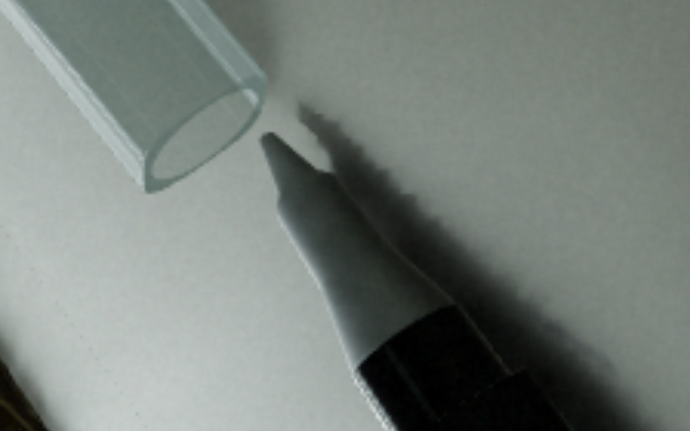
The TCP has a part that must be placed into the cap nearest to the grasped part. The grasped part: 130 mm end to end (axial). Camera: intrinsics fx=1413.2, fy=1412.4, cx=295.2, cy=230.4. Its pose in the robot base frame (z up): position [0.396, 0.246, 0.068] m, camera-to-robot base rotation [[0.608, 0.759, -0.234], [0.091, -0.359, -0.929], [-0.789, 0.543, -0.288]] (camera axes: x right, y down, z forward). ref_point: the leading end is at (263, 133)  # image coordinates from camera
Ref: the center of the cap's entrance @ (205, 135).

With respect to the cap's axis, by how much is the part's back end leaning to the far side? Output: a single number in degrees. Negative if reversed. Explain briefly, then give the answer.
If it were straight, the part would be seen about 73° from end-on
It's seen about 71° from end-on
Its back end leans 73 - 71 = 2° to the near side, so its leading end points to the far side
Final answer: -2
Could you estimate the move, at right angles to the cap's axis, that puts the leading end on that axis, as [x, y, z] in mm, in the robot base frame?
[0.0, 1.0, 3.6]
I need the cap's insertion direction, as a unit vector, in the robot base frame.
[-1.00, 0.00, 0.01]
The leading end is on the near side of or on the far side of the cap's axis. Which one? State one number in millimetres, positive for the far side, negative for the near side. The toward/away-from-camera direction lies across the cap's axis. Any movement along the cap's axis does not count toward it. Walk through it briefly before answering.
Leading end at (263, 133), cap at (205, 135)
Gap along the axis ≈ 1.9 mm
Pushed straight in, it lands at (247, 113)
Its miss has a component of 9.5 px to the far side
Scale that way ≈ 4.66 px/mm
Offset = 9.5 / 4.66 = 2.0 mm
Final answer: 2.0
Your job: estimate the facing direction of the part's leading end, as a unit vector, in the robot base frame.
[-1.00, -0.01, -0.08]
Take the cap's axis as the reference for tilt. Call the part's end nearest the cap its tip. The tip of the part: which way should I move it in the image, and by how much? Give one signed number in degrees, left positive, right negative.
5°
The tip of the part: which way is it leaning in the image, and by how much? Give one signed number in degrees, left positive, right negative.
-5°
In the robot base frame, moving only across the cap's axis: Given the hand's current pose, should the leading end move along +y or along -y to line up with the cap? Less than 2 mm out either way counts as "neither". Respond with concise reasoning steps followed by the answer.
Move right ≈ -3.2 mm, along [-0.01, 0.31, -0.95]
Move to the far side ≈ -2.0 mm, along [0.00, -0.95, -0.31]
y: -3.2 × 0.31 + -2.0 × -0.95 = 0.9 mm
Final answer: neither
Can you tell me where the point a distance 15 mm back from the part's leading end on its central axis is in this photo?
(384, 310)
